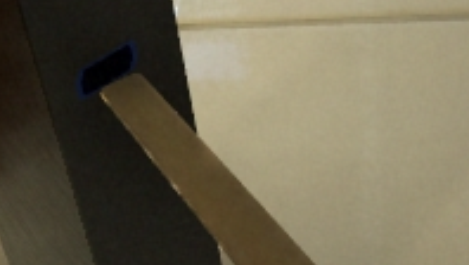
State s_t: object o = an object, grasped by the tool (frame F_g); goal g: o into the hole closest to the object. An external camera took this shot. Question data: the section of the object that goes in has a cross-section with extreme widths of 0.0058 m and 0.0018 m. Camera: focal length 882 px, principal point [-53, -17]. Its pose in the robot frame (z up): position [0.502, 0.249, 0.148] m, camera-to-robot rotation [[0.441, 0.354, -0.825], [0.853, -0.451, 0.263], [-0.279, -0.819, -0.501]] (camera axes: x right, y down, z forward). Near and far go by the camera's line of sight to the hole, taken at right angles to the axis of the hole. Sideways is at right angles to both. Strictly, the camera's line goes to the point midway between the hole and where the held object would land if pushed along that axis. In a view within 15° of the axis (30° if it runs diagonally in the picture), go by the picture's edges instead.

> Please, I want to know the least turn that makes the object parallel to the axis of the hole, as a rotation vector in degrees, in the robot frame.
[0, 2, 13]

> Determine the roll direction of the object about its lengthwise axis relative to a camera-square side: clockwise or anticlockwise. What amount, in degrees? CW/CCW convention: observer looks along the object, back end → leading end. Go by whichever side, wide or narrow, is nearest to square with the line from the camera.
16.4° clockwise

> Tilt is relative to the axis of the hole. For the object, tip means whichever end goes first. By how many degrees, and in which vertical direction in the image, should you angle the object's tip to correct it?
9.8° down

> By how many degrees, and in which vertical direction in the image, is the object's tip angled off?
9.8° up

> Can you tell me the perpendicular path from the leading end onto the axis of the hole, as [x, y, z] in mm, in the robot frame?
[0.0, 0.4, 0.1]

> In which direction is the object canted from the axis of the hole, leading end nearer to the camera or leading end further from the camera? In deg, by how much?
8.5° further

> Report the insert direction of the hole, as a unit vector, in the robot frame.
[-1.00, 0.00, 0.00]

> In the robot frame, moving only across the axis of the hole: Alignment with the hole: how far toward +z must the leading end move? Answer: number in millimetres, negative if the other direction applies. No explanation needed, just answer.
0.1

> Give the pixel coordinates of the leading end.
[120, 83]

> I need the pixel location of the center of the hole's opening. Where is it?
[107, 70]

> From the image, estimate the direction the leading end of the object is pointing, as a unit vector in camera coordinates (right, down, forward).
[-0.23, -0.41, 0.88]

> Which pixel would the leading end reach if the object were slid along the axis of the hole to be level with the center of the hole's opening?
[104, 72]
